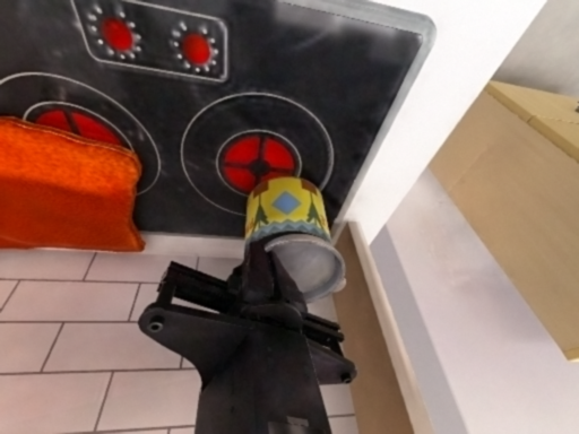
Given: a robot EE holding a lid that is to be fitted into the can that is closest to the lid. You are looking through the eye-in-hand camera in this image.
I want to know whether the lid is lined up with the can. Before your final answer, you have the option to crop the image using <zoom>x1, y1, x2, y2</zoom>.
<zoom>190, 170, 380, 360</zoom>
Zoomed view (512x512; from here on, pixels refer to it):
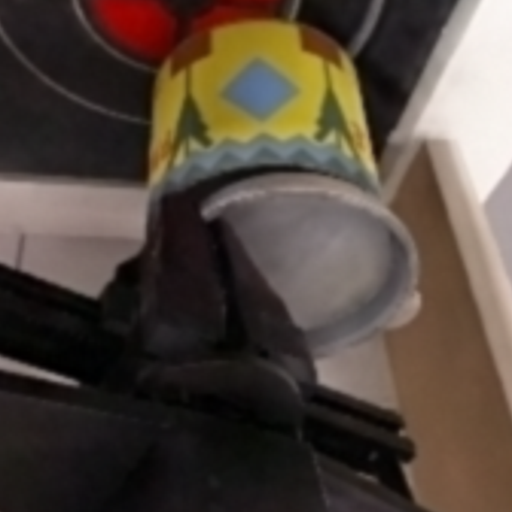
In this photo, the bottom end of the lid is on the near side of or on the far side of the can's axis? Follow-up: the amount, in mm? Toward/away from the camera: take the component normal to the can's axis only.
Far side, 1 mm
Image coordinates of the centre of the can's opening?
(266, 235)
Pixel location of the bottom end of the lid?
(285, 256)
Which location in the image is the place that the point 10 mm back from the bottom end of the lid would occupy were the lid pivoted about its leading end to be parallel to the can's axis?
(289, 291)
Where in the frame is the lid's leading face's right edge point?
(397, 247)
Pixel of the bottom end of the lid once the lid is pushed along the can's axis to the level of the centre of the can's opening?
(283, 235)
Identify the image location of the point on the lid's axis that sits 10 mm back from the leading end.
(288, 286)
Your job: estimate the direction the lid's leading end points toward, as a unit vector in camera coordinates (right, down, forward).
[-0.05, -0.59, 0.80]
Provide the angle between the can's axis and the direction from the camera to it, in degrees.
58°
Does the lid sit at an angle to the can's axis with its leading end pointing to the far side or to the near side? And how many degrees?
Far side, 12°
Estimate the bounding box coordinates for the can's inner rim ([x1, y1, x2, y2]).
[153, 166, 376, 288]
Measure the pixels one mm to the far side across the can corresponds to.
2.0
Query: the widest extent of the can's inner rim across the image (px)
224 px
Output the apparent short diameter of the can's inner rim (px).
120 px
